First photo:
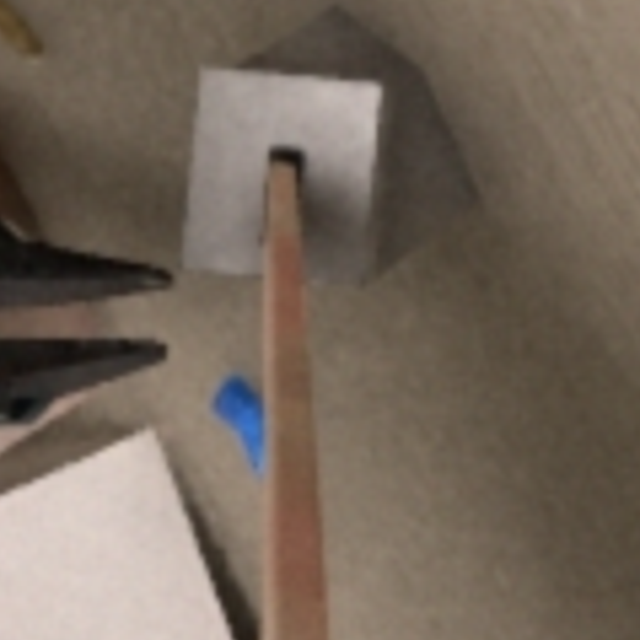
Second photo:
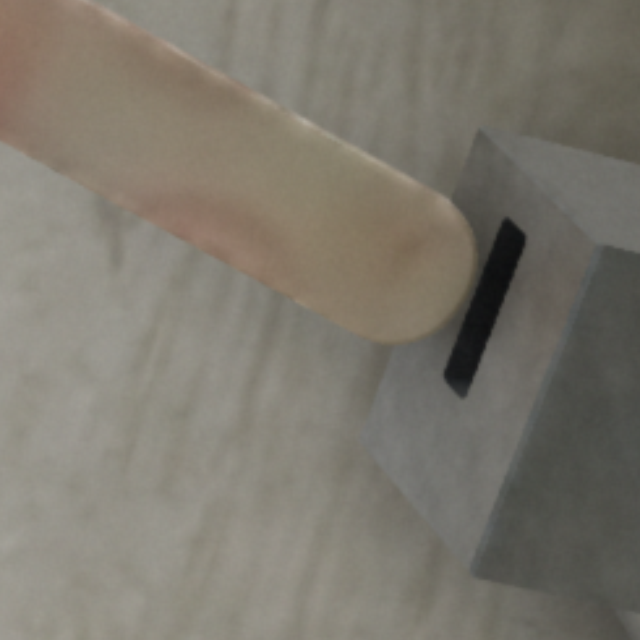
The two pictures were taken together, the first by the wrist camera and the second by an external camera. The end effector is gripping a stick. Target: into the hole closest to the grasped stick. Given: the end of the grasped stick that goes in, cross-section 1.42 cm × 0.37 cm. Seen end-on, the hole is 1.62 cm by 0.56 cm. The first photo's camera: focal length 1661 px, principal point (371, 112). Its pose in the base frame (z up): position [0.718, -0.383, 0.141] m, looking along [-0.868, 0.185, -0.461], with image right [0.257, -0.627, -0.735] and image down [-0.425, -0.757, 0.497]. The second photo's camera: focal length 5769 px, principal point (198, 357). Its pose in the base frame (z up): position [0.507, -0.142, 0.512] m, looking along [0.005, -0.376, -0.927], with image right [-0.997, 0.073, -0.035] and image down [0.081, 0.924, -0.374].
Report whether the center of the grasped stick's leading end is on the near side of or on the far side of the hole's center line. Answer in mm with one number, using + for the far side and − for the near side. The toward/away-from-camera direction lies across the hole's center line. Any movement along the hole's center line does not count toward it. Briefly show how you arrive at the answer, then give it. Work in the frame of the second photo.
Leading end at (460, 297), hole at (484, 308)
Gap along the axis ≈ 2.7 mm
Pushed straight in, it lands at (486, 304)
Its miss has a component of 0.6 px to the near side
Scale that way ≈ 5.11 px/mm
Offset = 0.6 / 5.11 = 0.1 mm
So: -0.1
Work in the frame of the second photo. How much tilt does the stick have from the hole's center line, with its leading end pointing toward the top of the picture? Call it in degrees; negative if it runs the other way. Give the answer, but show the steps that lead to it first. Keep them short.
Leading end at (460, 297)
30 mm back along its center line: (176, 142)
If it were straight, that would be at (157, 225)
The difference has a component of 85.4 px toward the top of the picture
At about 11.56 px/mm, that's 85.4 / 11.56 = 7.4 mm
Its back end leans asin(7.4 / 30) = 14° that way, so its leading end points toward the bottom of the picture
So: -14
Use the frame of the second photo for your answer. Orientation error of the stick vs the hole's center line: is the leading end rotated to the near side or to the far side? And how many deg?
5° to the near side
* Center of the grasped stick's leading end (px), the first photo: (279, 201)
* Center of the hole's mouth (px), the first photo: (282, 198)
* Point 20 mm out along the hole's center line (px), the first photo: (264, 198)
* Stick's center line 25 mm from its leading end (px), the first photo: (281, 241)
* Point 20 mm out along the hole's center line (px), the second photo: (285, 260)
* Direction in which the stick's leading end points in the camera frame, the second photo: [0.83, 0.45, 0.32]
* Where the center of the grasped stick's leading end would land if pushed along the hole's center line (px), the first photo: (282, 201)
